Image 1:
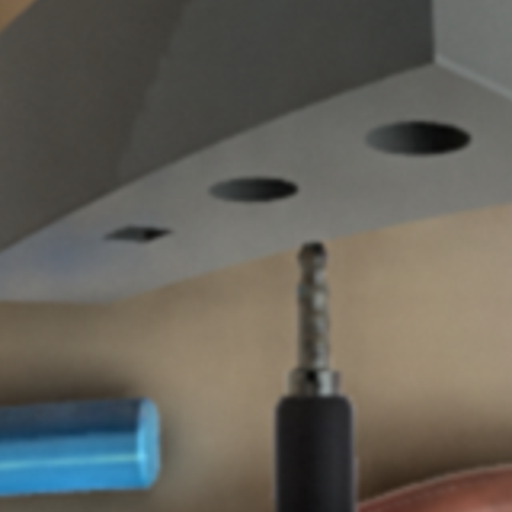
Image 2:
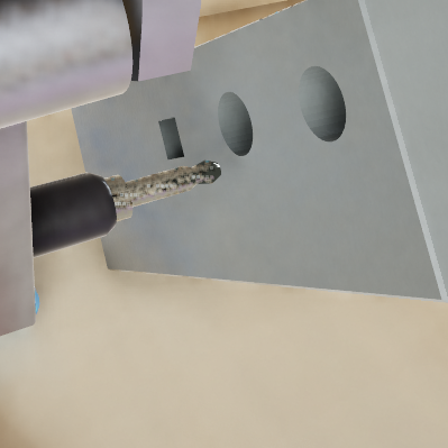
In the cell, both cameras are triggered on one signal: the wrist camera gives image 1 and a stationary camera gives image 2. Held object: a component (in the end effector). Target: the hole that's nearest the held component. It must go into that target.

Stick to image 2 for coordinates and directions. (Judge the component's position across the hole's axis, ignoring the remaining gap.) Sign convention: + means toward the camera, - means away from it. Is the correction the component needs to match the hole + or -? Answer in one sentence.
The correction is -.
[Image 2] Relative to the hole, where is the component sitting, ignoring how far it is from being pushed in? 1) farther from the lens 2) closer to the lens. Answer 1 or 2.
2
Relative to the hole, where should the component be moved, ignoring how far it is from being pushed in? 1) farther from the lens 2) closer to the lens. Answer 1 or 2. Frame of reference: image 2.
1
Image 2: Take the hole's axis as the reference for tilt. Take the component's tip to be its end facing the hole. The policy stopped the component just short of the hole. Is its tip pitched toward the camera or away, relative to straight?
Its tip is pitched toward the camera.
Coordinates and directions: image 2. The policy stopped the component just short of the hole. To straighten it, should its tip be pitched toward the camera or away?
Its tip should be pitched away from the camera.
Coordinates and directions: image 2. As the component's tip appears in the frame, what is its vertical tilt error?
Tip tilted up
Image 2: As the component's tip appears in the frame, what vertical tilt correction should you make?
Tip tilted down
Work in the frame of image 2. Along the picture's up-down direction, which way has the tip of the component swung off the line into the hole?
Upward
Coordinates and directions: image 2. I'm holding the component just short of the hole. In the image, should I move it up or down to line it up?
up
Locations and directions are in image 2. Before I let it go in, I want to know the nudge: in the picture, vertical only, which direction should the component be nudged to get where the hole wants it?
Up
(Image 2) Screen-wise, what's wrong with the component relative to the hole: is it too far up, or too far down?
It's too far down on the screen.
